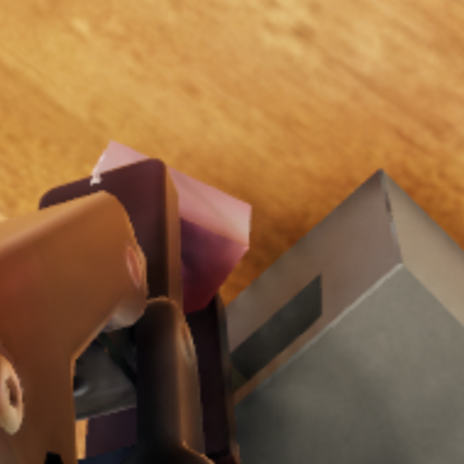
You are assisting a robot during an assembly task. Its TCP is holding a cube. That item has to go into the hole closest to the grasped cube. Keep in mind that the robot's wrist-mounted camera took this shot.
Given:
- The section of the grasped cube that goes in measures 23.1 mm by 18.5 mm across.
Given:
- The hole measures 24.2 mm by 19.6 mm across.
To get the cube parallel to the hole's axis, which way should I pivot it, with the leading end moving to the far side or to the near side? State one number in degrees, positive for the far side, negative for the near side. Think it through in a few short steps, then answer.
If it were straight, the cube would be seen about 79° from end-on
It's seen about 79° from end-on
Its back end leans 79 - 79 = 0°
=> 0
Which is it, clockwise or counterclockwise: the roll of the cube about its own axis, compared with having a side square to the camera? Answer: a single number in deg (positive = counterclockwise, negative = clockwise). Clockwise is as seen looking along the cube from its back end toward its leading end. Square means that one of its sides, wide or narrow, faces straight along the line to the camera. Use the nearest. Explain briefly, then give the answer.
Across its leading end, its midline runs from (175, 329) to (249, 225)
Square to the camera, that would run from (176, 338) to (247, 219)
So it's rolled about 23° clockwise
=> -23
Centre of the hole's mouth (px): (270, 338)
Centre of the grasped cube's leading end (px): (212, 278)
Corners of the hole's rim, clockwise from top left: (225, 357), (321, 272), (321, 316), (215, 409)
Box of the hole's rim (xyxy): [215, 272, 321, 409]
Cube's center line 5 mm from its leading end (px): (187, 262)
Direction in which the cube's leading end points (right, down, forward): [0.84, 0.54, -0.02]
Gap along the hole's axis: 14.9 mm
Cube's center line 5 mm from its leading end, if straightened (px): (191, 256)
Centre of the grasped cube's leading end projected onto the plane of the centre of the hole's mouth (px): (274, 342)
